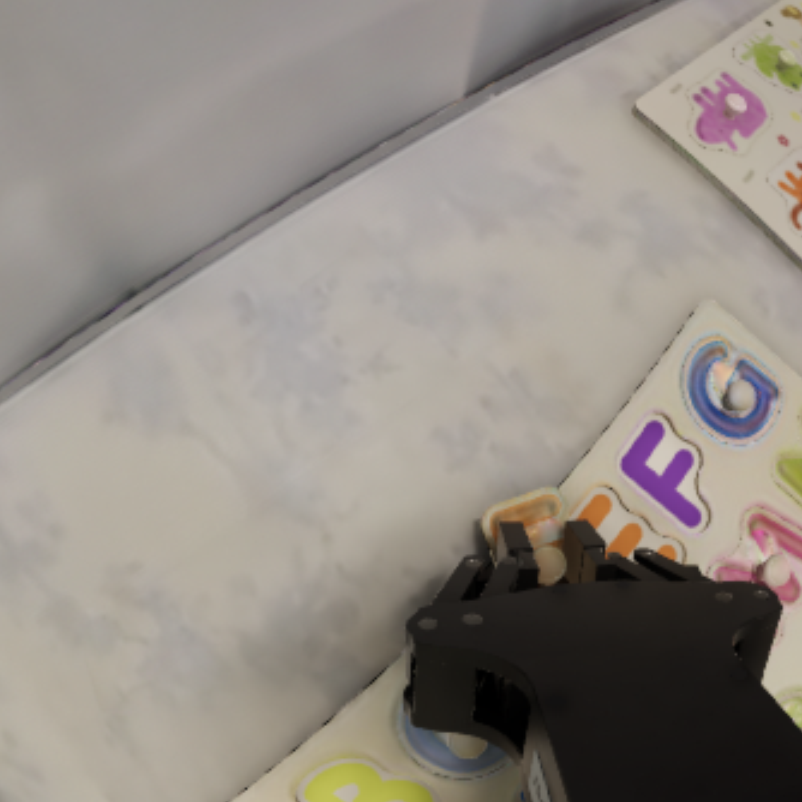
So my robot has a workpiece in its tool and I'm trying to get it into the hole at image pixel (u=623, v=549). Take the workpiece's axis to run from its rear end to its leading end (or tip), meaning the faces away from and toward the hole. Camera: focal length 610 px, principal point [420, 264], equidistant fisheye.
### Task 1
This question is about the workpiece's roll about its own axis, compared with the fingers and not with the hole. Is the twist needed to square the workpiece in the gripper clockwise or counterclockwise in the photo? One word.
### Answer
clockwise

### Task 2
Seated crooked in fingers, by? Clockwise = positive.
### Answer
-20°

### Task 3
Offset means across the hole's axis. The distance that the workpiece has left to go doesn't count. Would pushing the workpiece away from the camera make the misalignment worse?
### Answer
No

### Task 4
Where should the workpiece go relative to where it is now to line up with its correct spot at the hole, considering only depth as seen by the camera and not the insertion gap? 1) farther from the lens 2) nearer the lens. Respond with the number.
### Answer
1

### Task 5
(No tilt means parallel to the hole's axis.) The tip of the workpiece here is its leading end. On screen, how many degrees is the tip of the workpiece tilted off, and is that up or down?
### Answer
4°, down

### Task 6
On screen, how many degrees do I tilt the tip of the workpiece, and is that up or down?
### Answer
4°, up

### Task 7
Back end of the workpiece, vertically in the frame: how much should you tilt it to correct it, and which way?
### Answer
4°, down

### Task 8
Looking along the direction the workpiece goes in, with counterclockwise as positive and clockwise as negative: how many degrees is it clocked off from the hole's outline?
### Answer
-30°
